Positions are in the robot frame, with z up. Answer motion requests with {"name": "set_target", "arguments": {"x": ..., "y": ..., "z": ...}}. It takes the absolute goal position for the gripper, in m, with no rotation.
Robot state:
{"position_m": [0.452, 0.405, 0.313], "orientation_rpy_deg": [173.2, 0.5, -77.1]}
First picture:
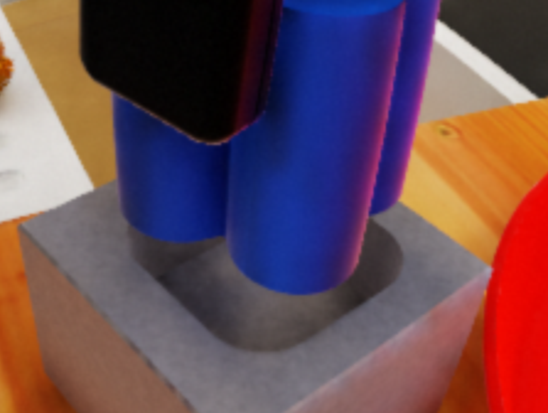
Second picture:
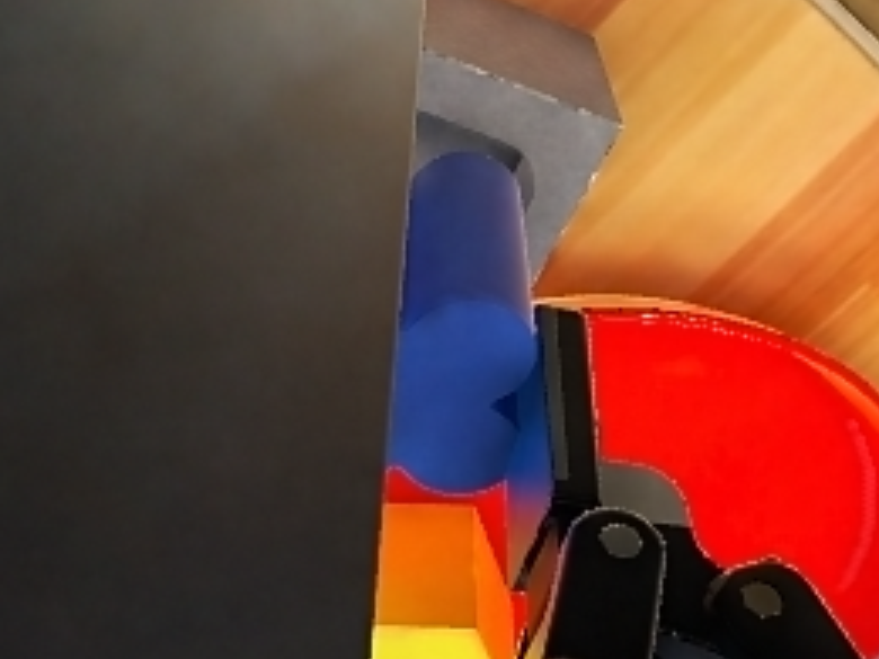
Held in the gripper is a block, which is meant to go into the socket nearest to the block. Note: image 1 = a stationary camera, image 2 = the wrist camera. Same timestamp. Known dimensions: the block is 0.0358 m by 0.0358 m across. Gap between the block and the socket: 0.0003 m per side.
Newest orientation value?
[173.2, 0.5, -77.1]

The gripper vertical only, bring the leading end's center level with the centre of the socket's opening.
{"name": "set_target", "arguments": {"x": 0.452, "y": 0.405, "z": 0.302}}

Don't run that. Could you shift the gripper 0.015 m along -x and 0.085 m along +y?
{"name": "set_target", "arguments": {"x": 0.437, "y": 0.490, "z": 0.313}}
